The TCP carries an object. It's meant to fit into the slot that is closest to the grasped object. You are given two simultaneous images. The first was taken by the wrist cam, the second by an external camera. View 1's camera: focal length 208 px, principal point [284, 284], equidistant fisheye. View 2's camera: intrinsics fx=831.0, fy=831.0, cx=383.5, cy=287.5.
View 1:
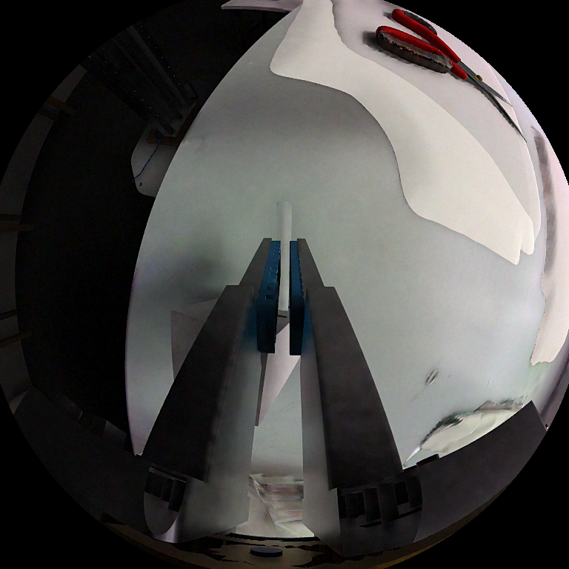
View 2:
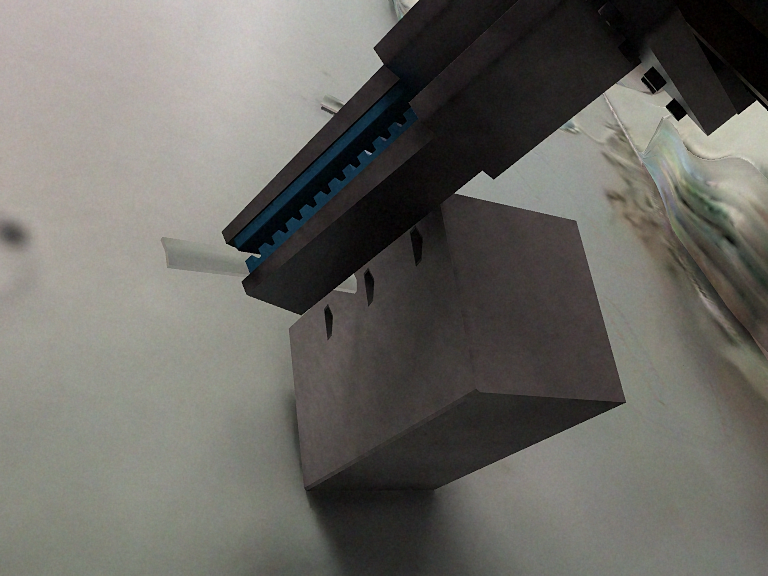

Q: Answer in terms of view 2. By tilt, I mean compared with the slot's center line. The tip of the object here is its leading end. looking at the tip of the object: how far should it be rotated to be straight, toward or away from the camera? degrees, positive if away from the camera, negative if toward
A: -12°
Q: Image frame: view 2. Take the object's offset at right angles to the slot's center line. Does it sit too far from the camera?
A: Yes.
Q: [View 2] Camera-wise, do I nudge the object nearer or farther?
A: nearer
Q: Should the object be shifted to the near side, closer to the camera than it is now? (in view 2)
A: Yes
